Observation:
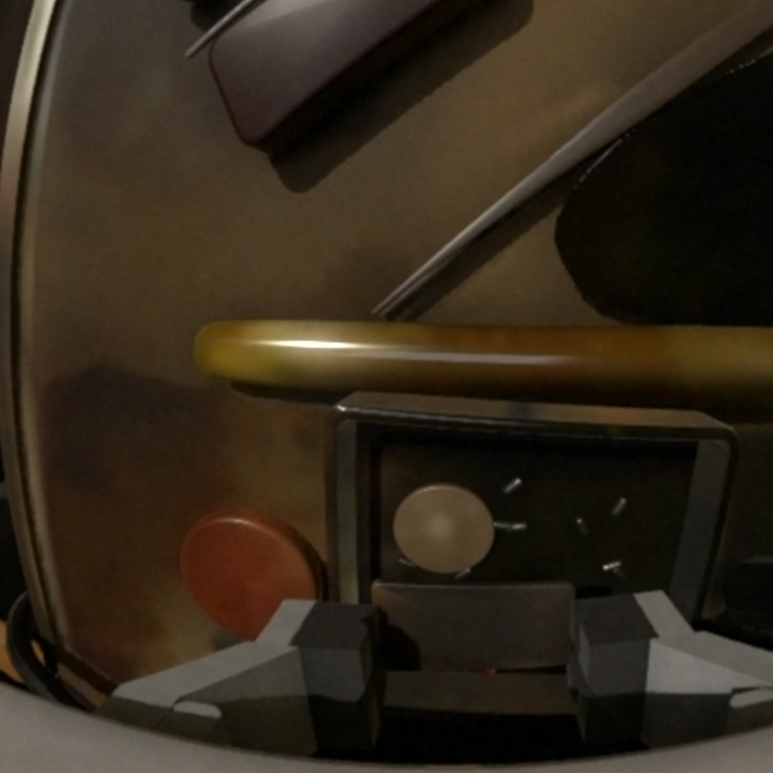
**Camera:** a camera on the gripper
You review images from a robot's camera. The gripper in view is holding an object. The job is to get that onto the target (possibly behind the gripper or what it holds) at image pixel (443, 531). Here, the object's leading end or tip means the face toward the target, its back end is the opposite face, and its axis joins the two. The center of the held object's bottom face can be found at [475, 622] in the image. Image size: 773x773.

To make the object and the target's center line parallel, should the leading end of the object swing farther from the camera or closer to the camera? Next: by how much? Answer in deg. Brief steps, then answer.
Leading end at [475, 622]
10 mm back along its center line: [476, 655]
If it were straight, that would be at [474, 663]
The difference has a component of 7.3 px closer to the camera
At about 5.13 px/mm, that's 7.3 / 5.13 = 1.4 mm
Its back end leans asin(1.4 / 10) = 8° that way, so its leading end points farther from the camera
Answer: Closer, 8 degrees
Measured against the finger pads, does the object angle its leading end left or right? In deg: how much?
Unclear from this view: somewhere between 26 degrees left and 6 degrees right. A closer look or another angle would help.
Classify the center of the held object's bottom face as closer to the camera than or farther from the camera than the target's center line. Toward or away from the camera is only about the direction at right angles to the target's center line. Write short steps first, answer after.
Leading end at [475, 622], target at [443, 531]
Gap along the axis ≈ 27.3 mm
Pushed straight on, it lands at [476, 541]
Its miss has a component of 6.7 px farther from the camera
Scale that way ≈ 4.36 px/mm
Offset = 6.7 / 4.36 = 1.5 mm
Answer: Farther
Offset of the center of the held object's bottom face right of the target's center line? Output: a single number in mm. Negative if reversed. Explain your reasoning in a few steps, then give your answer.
Leading end at [475, 622], target at [443, 531]
Gap along the axis ≈ 27.3 mm
Pushed straight on, it lands at [476, 541]
Its miss has a component of 33.7 px right
Scale that way ≈ 5.08 px/mm
Offset = 33.7 / 5.08 = 6.6 mm
Answer: +6.6
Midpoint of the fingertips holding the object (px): [475, 638]
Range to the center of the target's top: 11.6 cm
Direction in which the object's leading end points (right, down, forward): [-0.05, 0.00, 1.00]
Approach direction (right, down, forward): [-0.03, -0.14, 0.99]
